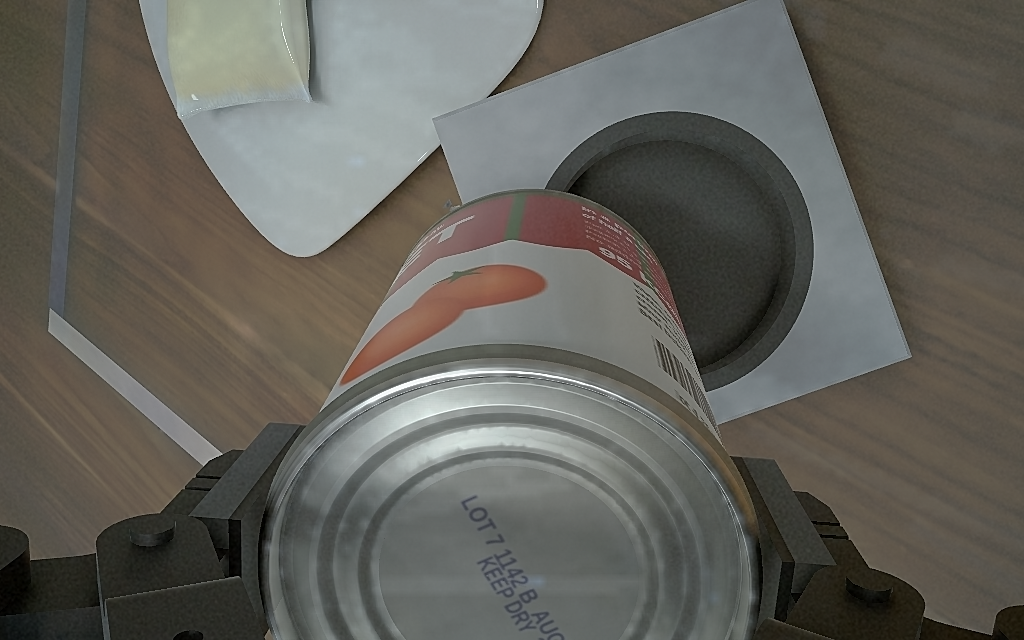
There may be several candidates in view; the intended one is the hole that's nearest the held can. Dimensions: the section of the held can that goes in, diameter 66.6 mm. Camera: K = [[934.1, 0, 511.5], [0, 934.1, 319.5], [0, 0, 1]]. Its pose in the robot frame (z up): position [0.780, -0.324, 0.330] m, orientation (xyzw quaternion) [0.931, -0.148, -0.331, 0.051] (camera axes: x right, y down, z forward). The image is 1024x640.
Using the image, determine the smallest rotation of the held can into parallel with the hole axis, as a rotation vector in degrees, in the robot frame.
[-14, 6, 10]
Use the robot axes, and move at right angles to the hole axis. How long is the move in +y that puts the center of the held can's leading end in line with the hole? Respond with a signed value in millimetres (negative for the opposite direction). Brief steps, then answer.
Move right ≈ 37.0 mm, along [0.77, -0.31, -0.56]
Move down in the image ≈ -19.8 mm, along [-0.25, -0.95, 0.18]
y: 37.0 × -0.31 + -19.8 × -0.95 = 7.3 mm
Final answer: 7.3
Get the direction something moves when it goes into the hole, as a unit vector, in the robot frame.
[-0.59, 0.00, -0.81]
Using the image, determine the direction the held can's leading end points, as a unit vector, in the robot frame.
[-0.47, 0.31, -0.83]
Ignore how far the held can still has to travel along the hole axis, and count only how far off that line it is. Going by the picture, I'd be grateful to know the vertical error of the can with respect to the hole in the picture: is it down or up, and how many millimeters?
Down, 19.8 mm
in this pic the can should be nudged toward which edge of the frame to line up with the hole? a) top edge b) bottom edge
a
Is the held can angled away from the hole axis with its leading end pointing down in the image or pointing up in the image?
up
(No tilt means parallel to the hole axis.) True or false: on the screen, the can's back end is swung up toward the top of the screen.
False
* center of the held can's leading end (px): (531, 329)
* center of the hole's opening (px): (670, 254)
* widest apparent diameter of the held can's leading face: 284 px
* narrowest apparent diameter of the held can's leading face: 267 px
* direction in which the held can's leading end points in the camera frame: [0.05, -0.34, 0.94]
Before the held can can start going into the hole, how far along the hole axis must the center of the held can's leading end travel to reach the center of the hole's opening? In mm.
Hard to tell from nearly end-on: roughly 27 to 54 mm. A side view would help.
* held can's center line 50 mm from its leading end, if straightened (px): (522, 336)
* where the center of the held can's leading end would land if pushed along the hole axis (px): (536, 325)
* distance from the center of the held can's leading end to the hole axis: 41.9 mm
